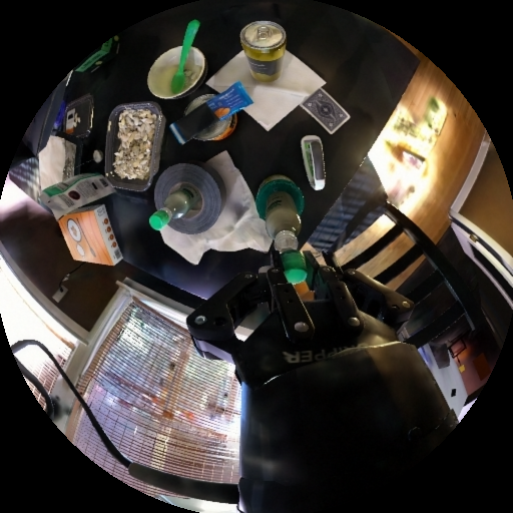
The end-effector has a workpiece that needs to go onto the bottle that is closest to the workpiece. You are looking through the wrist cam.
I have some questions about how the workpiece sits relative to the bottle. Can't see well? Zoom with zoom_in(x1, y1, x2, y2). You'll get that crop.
zoom_in(240, 210, 350, 320)
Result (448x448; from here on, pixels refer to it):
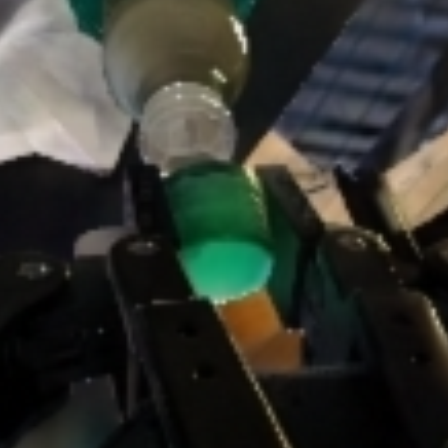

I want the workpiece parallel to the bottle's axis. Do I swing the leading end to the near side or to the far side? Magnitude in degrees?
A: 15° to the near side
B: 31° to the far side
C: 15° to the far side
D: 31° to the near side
C

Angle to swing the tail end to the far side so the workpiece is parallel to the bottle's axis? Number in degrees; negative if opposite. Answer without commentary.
-15

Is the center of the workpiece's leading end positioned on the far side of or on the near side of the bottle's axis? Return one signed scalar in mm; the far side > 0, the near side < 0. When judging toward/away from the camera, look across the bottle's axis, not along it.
-1.7

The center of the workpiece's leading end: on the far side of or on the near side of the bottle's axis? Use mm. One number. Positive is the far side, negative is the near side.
-1.7
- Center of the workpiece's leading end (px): [207, 197]
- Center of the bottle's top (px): [192, 181]
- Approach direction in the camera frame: [0.07, -0.57, 0.82]
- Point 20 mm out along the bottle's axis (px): [199, 233]
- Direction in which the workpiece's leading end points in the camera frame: [0.00, -0.76, 0.65]
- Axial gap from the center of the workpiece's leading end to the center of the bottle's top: 9.6 mm
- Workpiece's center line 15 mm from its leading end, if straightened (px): [213, 239]
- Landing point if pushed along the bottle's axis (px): [203, 173]
